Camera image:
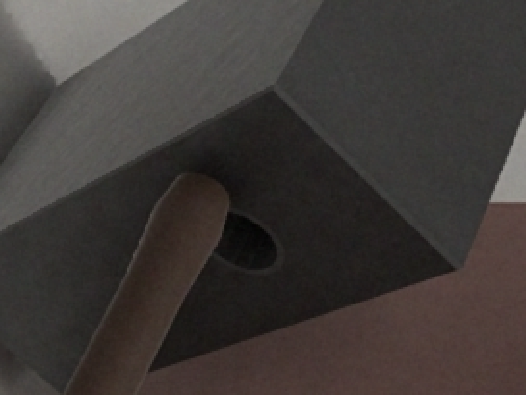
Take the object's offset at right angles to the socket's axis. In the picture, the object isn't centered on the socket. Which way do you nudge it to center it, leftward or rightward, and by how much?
Rightward, 6.5 mm
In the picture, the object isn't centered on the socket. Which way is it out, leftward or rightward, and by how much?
Leftward, 6.5 mm
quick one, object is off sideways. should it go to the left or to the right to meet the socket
to the right
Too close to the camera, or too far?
Too close.
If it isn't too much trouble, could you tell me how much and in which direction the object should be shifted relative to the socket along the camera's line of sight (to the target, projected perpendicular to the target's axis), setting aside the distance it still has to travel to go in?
7.2 mm away from the camera
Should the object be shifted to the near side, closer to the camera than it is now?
No
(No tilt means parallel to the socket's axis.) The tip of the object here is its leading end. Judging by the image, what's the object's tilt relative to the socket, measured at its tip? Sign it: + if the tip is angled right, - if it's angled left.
-2.5°
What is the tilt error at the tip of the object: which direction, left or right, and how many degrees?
Left, 2.5°
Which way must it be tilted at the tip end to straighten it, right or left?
right
